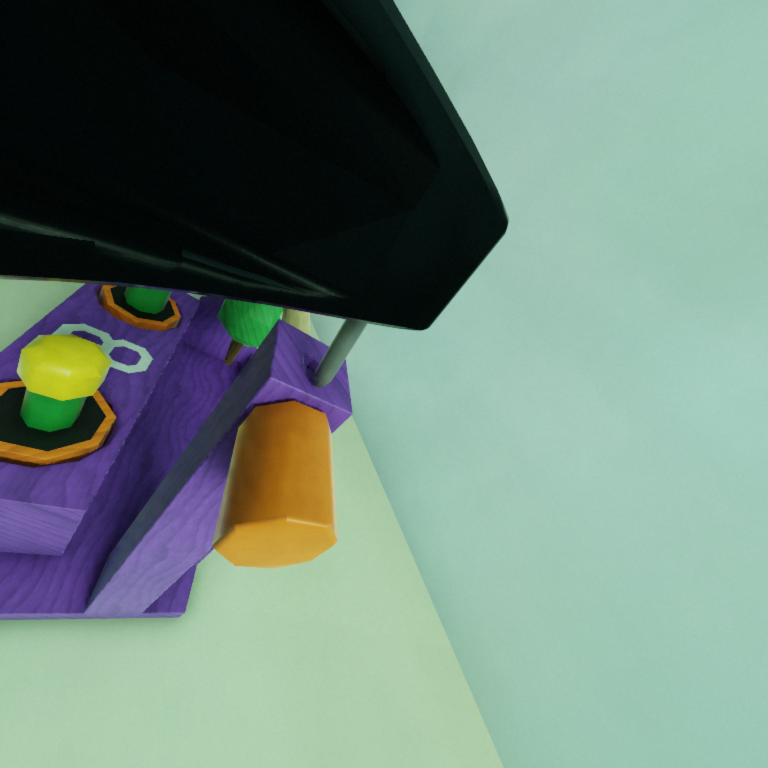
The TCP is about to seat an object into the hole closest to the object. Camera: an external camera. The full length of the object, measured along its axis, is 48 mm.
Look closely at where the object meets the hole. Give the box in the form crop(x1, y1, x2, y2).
crop(250, 270, 430, 450)
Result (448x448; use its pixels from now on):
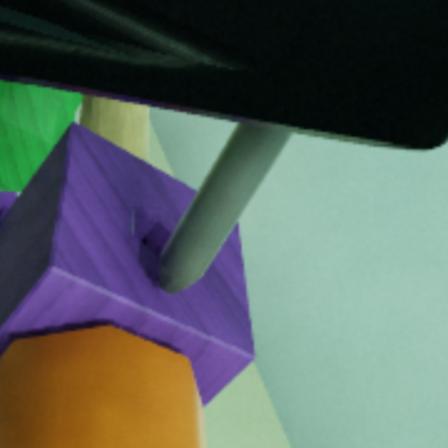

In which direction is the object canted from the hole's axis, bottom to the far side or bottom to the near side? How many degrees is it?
Far side, 4°

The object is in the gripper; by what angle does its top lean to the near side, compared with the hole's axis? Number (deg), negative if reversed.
4

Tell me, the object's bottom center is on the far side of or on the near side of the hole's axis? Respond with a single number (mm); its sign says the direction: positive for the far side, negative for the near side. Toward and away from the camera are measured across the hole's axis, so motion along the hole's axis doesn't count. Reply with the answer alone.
-8

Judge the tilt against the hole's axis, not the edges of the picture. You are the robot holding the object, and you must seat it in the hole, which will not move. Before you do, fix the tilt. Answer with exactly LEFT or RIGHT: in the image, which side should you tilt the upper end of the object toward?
RIGHT

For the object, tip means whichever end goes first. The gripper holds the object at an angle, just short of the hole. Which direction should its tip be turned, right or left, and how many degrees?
Left, 9 degrees
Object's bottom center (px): (167, 287)
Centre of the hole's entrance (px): (162, 234)
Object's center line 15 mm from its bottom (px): (242, 166)
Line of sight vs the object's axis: 53°

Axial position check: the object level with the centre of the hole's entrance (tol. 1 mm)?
Yes
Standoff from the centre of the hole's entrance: 1 mm
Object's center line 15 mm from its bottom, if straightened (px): (266, 179)
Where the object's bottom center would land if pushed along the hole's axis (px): (164, 291)
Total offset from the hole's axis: 8 mm
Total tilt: 9°
